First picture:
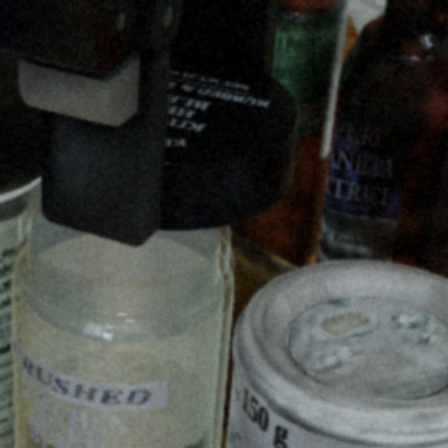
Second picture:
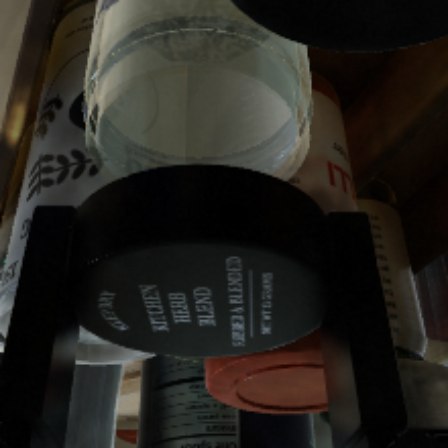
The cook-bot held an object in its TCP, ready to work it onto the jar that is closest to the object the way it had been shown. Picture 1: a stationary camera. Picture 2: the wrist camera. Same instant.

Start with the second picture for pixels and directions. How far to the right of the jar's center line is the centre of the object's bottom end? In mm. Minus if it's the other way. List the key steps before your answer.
Leading end at (200, 240), jar at (197, 146)
Gap along the axis ≈ 16.2 mm
Pushed straight on, it lands at (200, 173)
Its miss has a component of 3.2 px to the right
Scale that way ≈ 4.95 px/mm
Offset = 3.2 / 4.95 = 0.6 mm
So: 0.6
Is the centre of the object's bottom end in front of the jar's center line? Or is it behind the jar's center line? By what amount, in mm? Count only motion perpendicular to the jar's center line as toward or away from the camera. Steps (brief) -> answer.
The second picture: leading end at (200, 240), jar at (197, 146)
The first picture: leading end at (168, 166), jar at (124, 228)
Let g be the gap along the axis, d the offset away from the second picture's camera, and s the offset to the right in the second picture
s ≈ 0.6 mm
In the second picture it looks 18.1 mm out along the axis: 0.77 g + 0.63 d = 18.1
In the first picture it looks 12.2 mm out along the axis: 0.86 g - 0.22 d + 0.47 s = 12.2
Solving: g = 16.2 mm, d = 9.0 mm
So: 9.0 mm behind
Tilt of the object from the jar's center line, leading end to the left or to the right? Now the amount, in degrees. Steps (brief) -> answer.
Leading end at (200, 240)
10 mm back along its center line: (199, 288)
If it were straight, that would be at (199, 287)
The difference has a component of 0.0 px to the right
At about 5.48 px/mm, that's 0.0 / 5.48 = 0.0 mm
Its rear end leans asin(0.0 / 10) = 0° that way
So: 0°
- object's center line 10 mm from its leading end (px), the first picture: (170, 120)
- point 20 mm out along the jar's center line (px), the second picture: (196, 233)
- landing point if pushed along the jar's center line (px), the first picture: (164, 237)
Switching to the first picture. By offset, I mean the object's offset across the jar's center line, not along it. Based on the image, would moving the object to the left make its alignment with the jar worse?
No
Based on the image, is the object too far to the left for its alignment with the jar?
No
